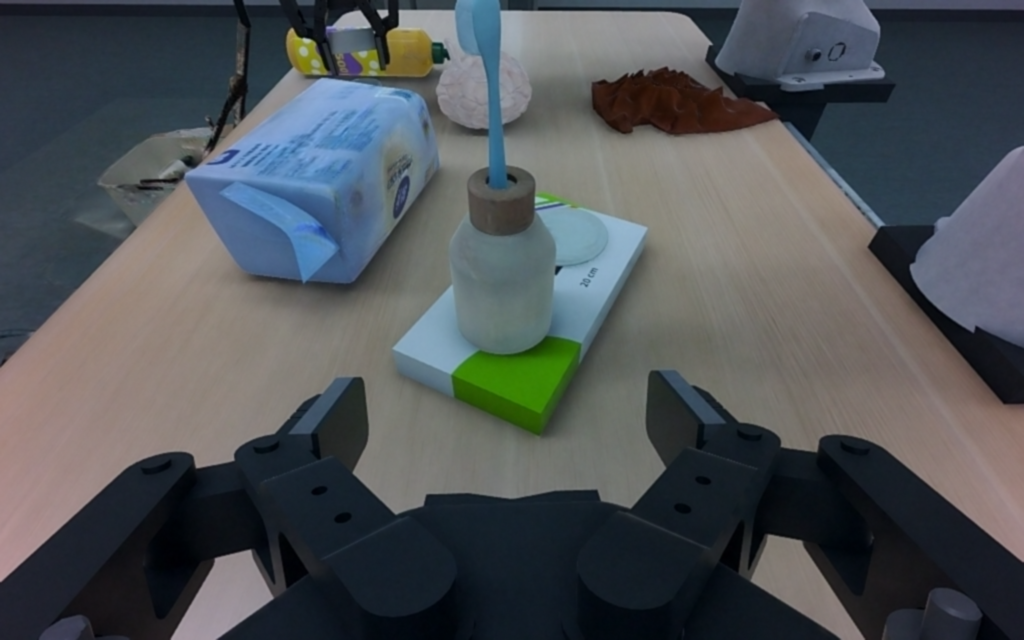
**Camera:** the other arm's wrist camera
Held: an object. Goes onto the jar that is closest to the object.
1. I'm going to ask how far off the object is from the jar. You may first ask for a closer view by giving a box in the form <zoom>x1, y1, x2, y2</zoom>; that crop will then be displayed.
<zoom>310, 0, 410, 100</zoom>
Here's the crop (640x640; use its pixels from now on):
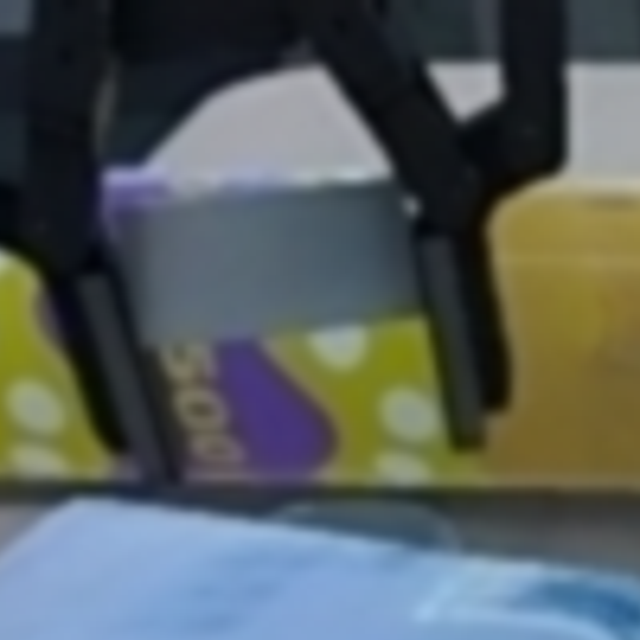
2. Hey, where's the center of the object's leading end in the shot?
(288, 331)
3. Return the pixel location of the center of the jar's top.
(341, 538)
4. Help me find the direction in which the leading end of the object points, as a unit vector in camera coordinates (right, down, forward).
[0.09, 0.85, 0.52]
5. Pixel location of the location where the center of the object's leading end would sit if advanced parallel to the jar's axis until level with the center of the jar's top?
(330, 530)
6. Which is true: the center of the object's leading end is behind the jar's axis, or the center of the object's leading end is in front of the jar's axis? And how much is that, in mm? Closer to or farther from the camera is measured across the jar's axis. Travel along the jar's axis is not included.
Hard to tell from this view: probably between 2.0 mm behind and 17.0 mm behind. A closer look or another angle would help.
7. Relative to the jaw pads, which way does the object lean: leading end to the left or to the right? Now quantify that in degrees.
0°
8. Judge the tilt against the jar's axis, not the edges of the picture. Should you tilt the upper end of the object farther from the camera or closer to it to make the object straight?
closer
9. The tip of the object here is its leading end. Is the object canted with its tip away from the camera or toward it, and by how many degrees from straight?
Tip toward the camera, 14°
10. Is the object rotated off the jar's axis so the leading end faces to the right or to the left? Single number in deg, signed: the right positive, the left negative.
1
